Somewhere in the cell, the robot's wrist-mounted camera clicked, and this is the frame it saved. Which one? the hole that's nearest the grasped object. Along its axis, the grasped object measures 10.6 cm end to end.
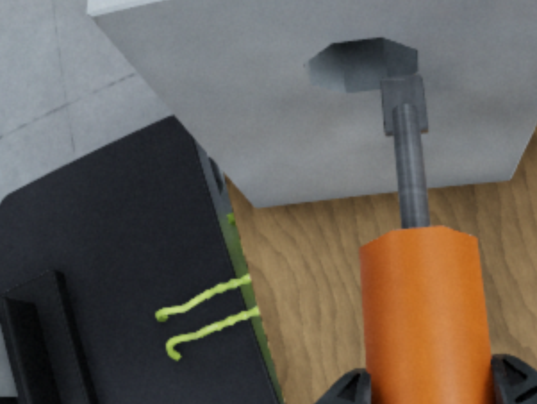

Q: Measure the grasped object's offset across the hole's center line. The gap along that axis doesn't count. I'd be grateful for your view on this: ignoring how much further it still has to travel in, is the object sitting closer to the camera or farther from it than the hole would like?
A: farther
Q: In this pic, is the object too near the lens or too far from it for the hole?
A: Too far
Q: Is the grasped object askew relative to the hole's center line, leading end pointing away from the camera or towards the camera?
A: away
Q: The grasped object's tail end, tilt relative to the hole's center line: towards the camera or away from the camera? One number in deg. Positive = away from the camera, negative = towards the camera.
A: -11
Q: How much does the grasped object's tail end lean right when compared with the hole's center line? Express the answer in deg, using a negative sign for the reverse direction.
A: -1
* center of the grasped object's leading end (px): (400, 76)
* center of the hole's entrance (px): (362, 67)
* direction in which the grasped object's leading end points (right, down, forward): [-0.07, -0.94, 0.32]
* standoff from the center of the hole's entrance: 0.17 cm
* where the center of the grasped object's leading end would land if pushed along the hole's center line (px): (400, 68)
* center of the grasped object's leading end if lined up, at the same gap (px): (363, 75)
